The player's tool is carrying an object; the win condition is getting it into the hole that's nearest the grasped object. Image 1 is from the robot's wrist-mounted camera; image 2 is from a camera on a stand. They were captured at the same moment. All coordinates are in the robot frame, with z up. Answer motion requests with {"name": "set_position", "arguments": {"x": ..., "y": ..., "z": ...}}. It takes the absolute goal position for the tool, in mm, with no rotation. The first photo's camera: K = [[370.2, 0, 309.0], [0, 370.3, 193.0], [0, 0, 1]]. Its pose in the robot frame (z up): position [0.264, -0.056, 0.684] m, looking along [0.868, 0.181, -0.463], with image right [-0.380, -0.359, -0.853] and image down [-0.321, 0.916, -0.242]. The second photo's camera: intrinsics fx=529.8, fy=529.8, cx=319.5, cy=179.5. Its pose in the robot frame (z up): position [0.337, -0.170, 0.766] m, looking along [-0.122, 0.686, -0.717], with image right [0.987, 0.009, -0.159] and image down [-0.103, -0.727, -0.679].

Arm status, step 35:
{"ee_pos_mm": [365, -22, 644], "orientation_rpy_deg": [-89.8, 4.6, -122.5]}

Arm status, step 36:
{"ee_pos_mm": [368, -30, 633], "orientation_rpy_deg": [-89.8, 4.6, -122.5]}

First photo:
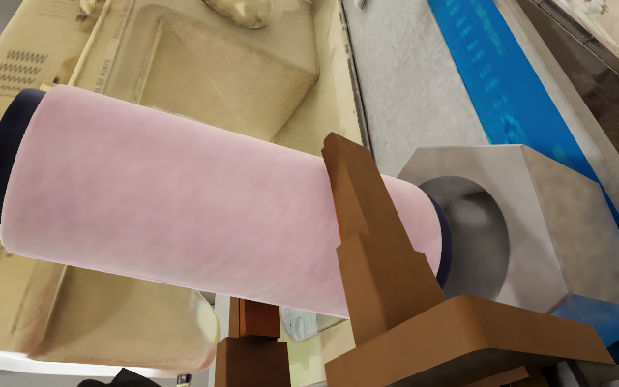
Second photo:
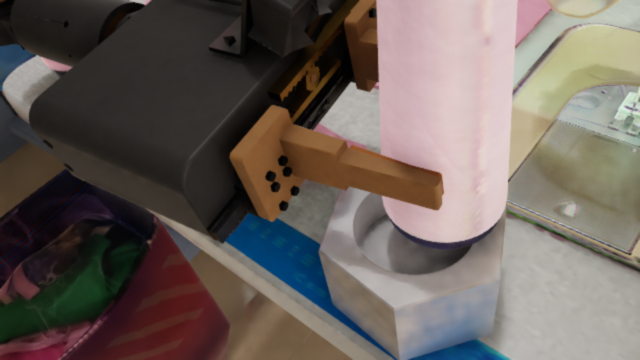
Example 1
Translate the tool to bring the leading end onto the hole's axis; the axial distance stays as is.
{"name": "set_position", "arguments": {"x": 355, "y": -38, "z": 633}}

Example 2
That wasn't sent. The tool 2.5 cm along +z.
{"name": "set_position", "arguments": {"x": 368, "y": -30, "z": 658}}

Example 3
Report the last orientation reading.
[-89.8, 4.6, -122.5]
